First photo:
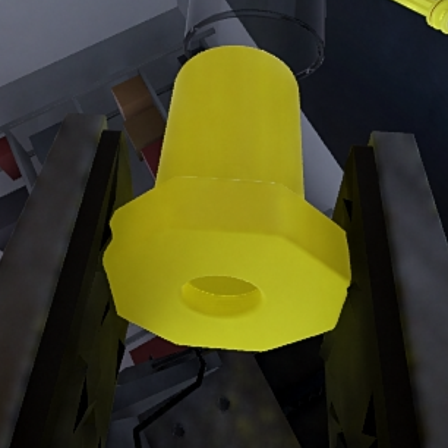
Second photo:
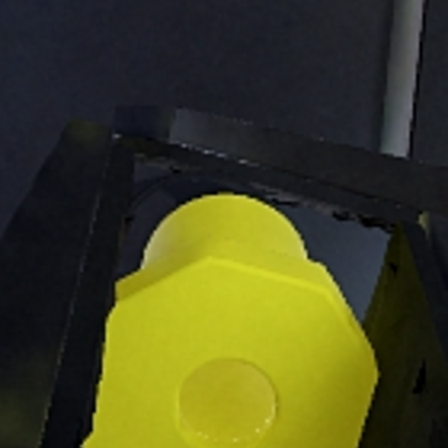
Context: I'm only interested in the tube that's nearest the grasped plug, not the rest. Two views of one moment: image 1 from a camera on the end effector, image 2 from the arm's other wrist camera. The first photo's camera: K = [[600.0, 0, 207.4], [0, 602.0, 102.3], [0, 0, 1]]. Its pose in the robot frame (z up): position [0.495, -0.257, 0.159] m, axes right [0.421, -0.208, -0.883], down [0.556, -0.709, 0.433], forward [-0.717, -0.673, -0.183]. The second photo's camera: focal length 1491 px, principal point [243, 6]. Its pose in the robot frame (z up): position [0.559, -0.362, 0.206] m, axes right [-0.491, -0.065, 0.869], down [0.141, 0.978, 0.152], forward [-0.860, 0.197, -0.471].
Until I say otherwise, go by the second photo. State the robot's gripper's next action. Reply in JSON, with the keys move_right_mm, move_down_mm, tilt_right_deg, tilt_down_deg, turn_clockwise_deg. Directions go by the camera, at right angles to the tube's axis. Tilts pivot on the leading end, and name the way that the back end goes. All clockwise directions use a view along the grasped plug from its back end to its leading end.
{"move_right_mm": -1.8, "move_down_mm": -0.6, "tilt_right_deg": 5, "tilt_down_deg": -19, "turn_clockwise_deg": 0}
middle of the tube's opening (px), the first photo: [253, 54]
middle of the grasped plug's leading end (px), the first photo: [236, 92]
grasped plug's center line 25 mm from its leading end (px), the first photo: [223, 265]
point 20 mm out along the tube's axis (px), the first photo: [243, 199]
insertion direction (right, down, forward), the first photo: [0.09, -0.90, 0.43]
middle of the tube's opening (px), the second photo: [201, 263]
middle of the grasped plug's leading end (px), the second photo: [225, 272]
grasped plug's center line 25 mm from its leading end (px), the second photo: [226, 388]
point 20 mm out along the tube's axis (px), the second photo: [221, 273]
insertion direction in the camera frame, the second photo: [-0.12, 0.13, 0.99]
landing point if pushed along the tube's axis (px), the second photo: [219, 269]
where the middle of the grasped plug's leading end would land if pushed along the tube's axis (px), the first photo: [239, 53]
